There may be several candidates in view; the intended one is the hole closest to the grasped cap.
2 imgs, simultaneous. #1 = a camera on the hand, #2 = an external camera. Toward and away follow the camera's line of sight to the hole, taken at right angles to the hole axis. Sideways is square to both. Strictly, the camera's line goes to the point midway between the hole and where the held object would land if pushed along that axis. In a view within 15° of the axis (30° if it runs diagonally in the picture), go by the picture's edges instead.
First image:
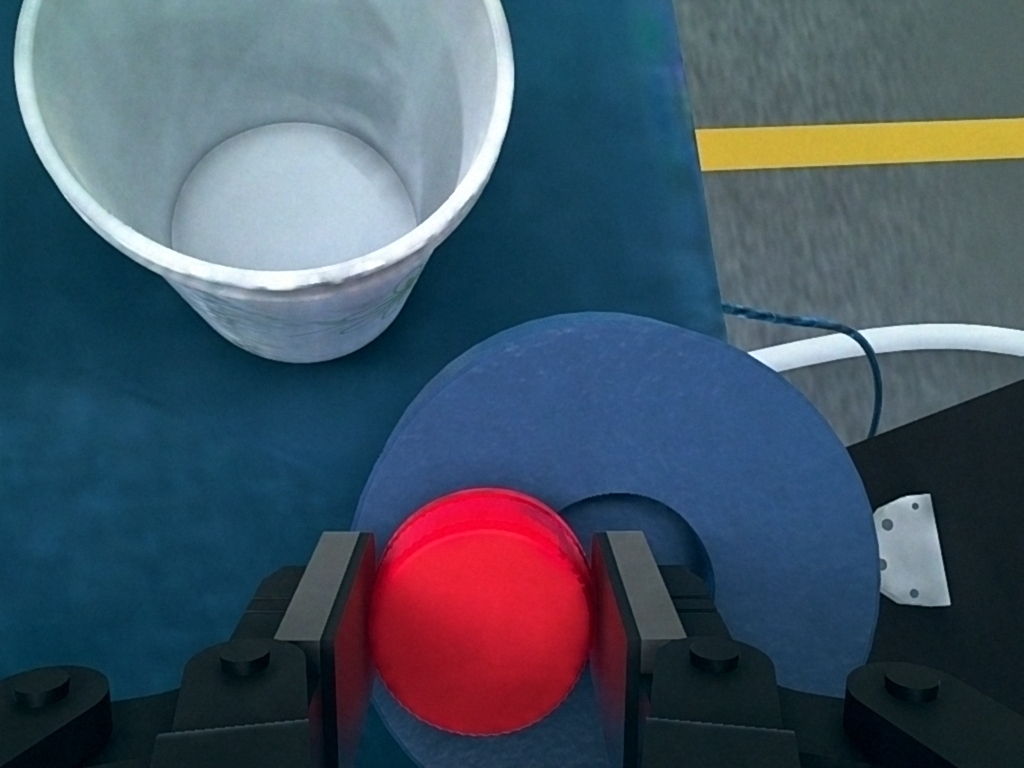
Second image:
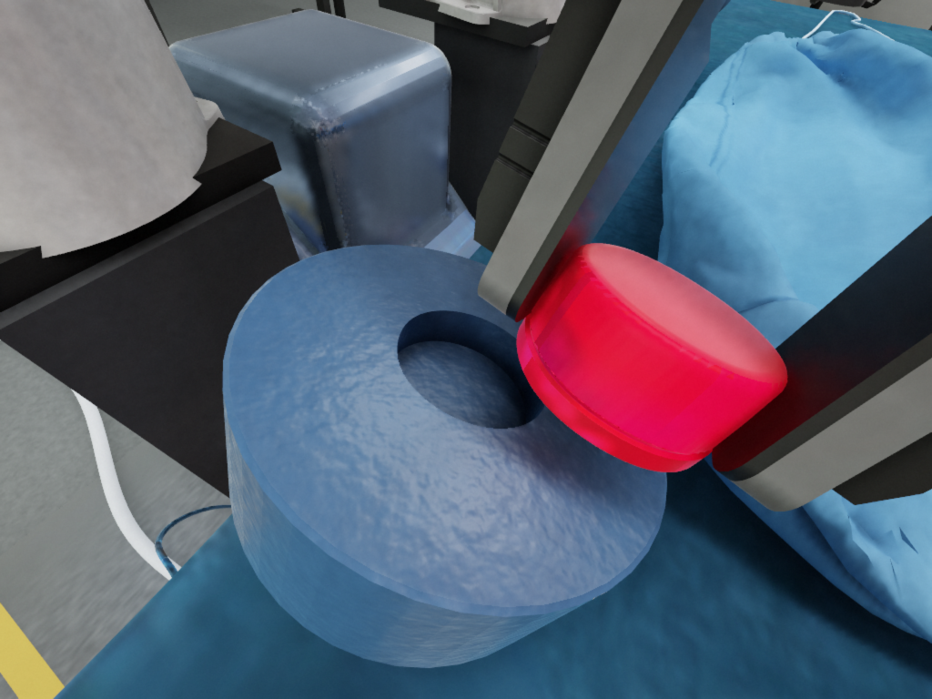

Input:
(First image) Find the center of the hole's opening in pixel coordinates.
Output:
[614, 590]
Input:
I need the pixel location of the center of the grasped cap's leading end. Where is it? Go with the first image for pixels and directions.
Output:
[484, 591]
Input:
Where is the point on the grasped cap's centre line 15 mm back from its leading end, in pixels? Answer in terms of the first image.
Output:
[483, 630]
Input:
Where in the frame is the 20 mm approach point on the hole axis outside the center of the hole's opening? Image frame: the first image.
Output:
[631, 630]
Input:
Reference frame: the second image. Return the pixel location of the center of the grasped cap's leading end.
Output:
[606, 382]
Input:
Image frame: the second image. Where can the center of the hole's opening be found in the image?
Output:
[475, 362]
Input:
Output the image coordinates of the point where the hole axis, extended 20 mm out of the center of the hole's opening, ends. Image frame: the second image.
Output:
[517, 283]
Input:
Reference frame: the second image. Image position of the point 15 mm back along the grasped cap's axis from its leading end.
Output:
[674, 306]
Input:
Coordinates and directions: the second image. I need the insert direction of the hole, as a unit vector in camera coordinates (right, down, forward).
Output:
[-0.35, 0.70, 0.62]
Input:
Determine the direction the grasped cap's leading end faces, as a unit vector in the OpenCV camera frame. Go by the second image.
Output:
[-0.39, 0.71, 0.58]
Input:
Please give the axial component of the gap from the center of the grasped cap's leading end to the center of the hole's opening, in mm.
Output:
17.5 mm
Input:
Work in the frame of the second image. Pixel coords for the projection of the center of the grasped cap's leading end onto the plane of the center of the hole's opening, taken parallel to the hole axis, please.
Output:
[551, 444]
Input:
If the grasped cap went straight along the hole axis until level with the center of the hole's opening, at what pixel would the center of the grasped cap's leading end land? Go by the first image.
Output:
[483, 559]
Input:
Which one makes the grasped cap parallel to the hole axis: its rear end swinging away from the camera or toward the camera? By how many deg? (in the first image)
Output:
Toward, 2.9°
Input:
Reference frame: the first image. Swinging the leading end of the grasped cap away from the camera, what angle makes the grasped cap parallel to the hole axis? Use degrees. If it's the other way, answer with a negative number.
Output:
2.9
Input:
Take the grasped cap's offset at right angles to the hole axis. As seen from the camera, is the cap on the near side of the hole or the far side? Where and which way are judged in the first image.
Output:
near
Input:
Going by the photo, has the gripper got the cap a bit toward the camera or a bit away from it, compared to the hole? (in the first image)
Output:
A bit toward the camera, 9.8 mm.
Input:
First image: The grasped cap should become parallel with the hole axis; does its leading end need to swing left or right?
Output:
Left
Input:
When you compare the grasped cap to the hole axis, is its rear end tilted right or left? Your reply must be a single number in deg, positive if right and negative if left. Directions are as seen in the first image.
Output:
-1.6
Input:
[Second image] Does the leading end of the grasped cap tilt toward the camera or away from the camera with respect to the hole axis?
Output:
Toward
